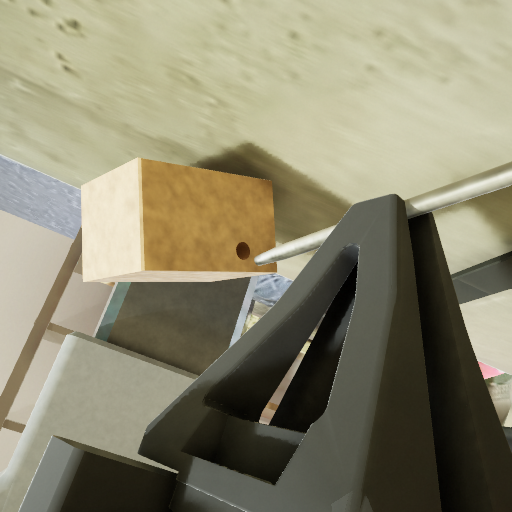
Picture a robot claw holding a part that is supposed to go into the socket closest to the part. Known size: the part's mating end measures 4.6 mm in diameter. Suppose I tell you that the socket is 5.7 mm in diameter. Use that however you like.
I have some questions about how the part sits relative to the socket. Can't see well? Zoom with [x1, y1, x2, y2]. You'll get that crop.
[220, 210, 350, 340]
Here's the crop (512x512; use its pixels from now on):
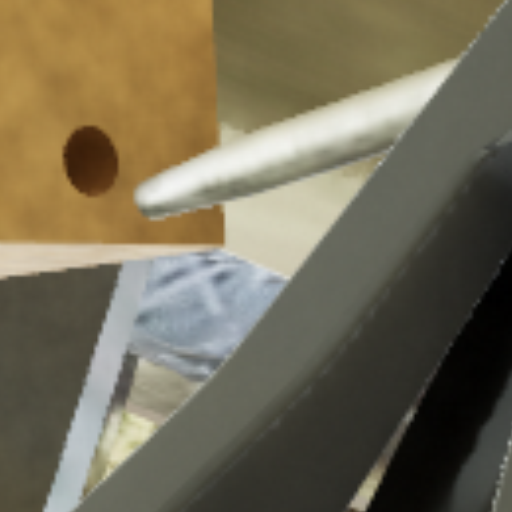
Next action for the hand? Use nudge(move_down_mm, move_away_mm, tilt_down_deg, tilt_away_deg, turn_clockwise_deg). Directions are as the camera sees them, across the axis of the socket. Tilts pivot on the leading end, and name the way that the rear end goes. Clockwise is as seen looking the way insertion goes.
nudge(-3.9, -3.9, 7, 1, 0)
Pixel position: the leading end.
(150, 199)
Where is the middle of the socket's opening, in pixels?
(91, 161)
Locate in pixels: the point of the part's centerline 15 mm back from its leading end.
(277, 155)
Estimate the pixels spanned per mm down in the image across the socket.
12.5
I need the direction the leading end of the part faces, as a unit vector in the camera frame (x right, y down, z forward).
[-0.63, 0.23, 0.74]
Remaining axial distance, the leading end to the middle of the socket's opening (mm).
2 mm
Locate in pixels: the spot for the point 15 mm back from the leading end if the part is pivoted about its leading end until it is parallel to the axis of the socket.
(283, 178)
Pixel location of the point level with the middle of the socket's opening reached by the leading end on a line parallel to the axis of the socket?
(134, 202)
